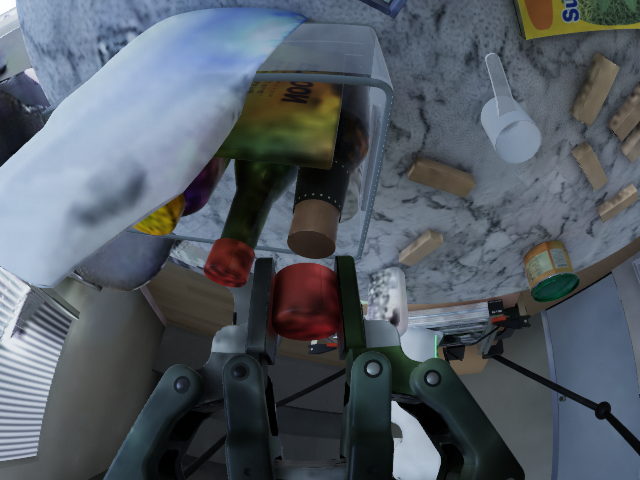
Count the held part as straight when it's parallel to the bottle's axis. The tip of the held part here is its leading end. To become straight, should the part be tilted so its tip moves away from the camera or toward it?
It should be tilted so its tip moves toward the camera.

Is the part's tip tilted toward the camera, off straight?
No.

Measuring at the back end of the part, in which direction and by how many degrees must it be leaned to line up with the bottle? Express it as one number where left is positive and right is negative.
+8.4°

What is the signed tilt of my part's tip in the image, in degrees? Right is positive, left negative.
-8.4°
